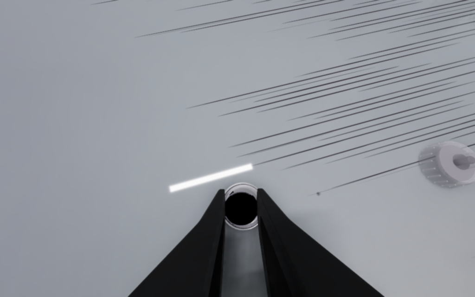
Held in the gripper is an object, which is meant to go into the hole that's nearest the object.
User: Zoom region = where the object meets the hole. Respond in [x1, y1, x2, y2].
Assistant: [180, 160, 280, 260]
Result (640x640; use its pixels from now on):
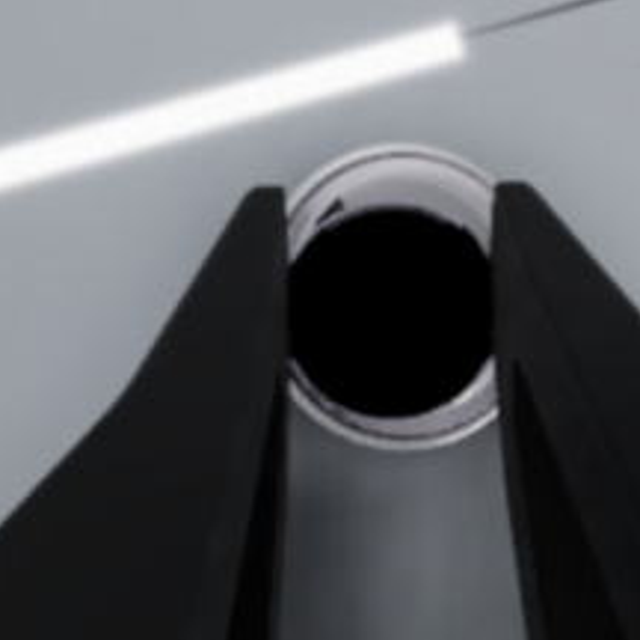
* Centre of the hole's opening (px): (406, 292)
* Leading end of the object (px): (390, 301)
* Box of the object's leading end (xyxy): [282, 195, 497, 407]
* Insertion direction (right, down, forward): [-0.03, 0.27, 0.96]
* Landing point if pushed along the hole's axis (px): (388, 300)
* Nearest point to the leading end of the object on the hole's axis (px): (408, 293)
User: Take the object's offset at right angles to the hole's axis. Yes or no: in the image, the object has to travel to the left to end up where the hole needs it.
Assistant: No
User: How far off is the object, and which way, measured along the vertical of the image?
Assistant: 0.7 mm toward the bottom
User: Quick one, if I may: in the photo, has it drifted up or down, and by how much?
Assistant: Down, 0.7 mm
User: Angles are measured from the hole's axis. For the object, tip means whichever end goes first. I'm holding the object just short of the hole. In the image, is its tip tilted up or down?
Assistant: Up
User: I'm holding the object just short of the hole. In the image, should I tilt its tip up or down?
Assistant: Down
